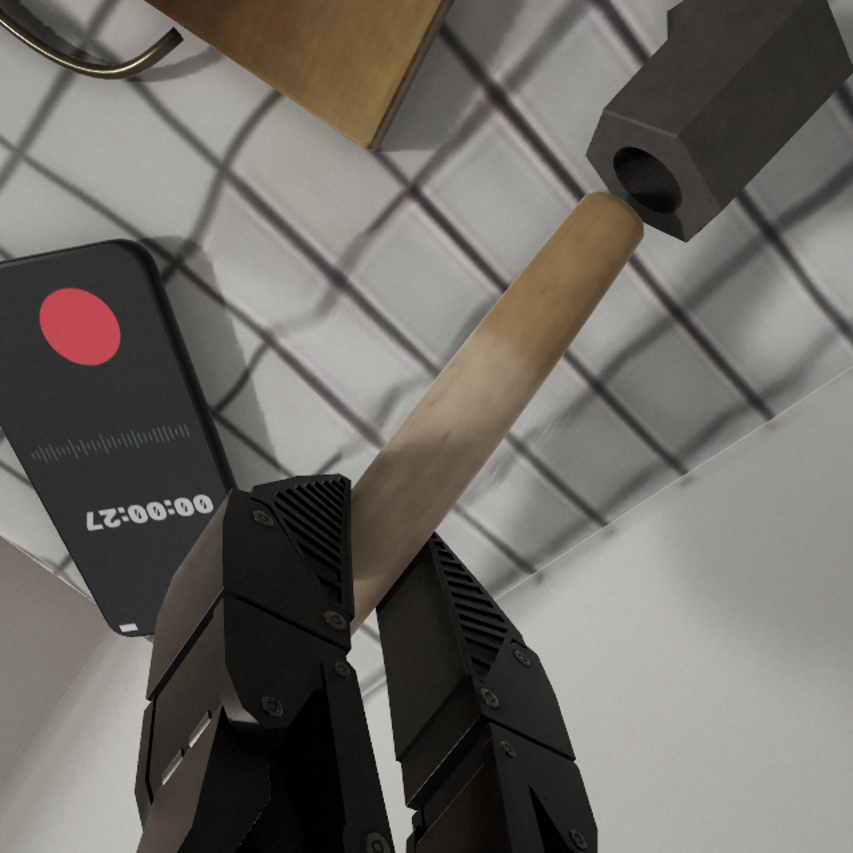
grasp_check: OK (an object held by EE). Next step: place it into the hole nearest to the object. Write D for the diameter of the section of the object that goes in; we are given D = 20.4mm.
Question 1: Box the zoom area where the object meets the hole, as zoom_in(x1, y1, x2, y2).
zoom_in(350, 110, 740, 500)
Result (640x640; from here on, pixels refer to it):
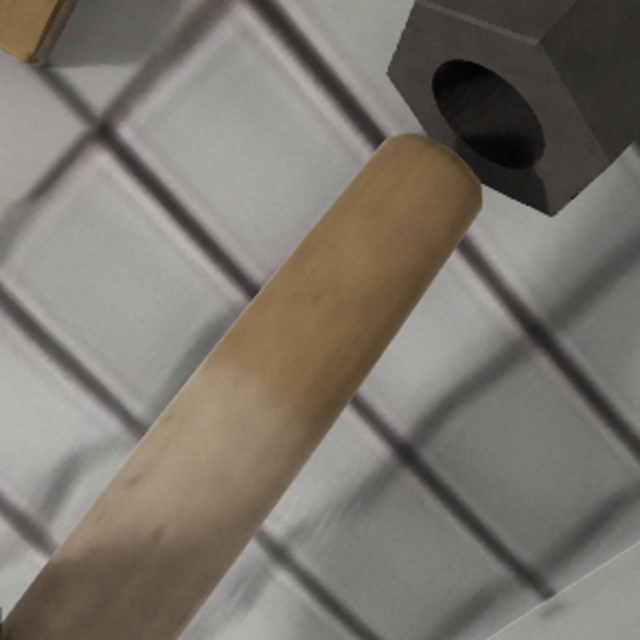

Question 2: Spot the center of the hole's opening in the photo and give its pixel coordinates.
(486, 116)

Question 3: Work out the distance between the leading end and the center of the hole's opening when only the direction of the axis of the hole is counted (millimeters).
9

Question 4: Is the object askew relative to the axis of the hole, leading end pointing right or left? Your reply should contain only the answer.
Left

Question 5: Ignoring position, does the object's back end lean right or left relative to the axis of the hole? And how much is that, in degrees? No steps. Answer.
6.5° right

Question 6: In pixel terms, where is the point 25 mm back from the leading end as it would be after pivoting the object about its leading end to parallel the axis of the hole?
(331, 280)

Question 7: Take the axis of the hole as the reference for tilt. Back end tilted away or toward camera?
away

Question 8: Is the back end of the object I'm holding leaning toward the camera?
No.

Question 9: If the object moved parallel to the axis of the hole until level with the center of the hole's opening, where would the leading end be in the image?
(485, 115)

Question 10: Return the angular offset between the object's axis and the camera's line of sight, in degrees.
73.6

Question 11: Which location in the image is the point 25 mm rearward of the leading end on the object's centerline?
(342, 295)

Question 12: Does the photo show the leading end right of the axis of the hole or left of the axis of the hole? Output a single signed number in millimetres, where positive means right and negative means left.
0

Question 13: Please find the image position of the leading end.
(445, 158)

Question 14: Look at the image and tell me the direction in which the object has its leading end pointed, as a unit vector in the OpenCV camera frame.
[0.59, -0.79, -0.19]

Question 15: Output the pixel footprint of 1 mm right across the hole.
6.6
